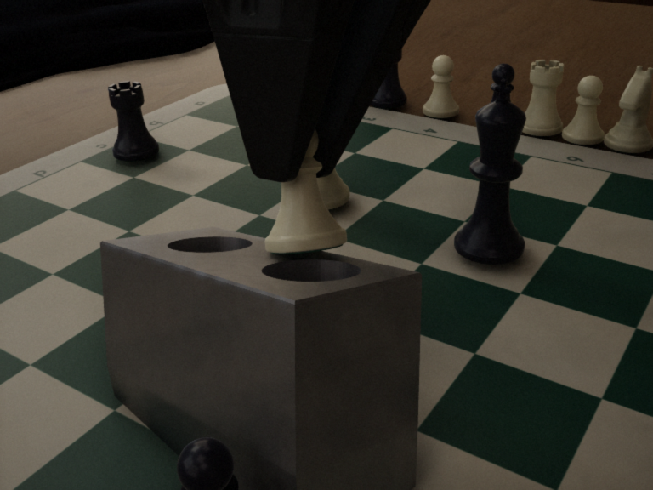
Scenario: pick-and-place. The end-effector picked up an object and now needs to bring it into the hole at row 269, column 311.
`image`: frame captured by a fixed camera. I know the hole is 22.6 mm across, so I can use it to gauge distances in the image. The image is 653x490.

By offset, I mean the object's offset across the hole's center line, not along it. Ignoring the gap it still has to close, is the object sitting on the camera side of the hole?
No
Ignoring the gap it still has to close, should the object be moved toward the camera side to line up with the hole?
Yes
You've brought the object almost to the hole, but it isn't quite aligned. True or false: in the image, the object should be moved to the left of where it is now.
False
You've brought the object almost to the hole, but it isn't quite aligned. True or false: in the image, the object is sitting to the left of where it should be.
True
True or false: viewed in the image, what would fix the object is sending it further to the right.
True
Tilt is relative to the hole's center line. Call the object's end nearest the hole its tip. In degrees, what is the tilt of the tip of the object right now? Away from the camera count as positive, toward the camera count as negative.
-4.5°
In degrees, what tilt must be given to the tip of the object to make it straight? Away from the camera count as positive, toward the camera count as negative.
+4.5°
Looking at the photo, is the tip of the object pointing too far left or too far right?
It's pointing too far right.
